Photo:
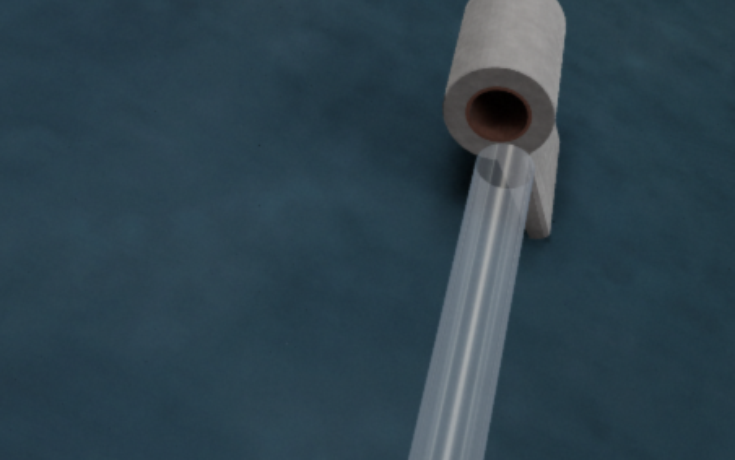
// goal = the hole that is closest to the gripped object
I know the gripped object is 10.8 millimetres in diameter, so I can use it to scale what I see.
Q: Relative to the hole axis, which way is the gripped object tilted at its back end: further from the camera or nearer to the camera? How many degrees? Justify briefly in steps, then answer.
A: If it were straight, the gripped object would be seen about 37° from end-on
It's seen about 42° from end-on
Its back end leans 42 - 37 = 5° further from the camera, so its leading end points nearer to the camera
So: Further, 5°
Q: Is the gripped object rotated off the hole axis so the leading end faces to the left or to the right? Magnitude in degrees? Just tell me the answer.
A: Right, 2°
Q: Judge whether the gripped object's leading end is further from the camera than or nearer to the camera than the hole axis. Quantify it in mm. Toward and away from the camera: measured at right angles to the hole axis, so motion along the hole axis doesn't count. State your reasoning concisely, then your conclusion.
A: Leading end at (505, 166), hole at (498, 114)
Gap along the axis ≈ 20.1 mm
Pushed straight in, it lands at (514, 105)
Its miss has a component of 11.8 px nearer to the camera
Scale that way ≈ 4.25 px/mm
Offset = 11.8 / 4.25 = 2.8 mm
So: Nearer, 2.8 mm
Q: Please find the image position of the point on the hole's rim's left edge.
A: (469, 110)
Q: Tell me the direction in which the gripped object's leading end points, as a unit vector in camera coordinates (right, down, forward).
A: [0.12, -0.68, 0.72]
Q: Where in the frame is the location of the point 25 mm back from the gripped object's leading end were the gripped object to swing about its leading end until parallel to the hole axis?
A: (491, 254)
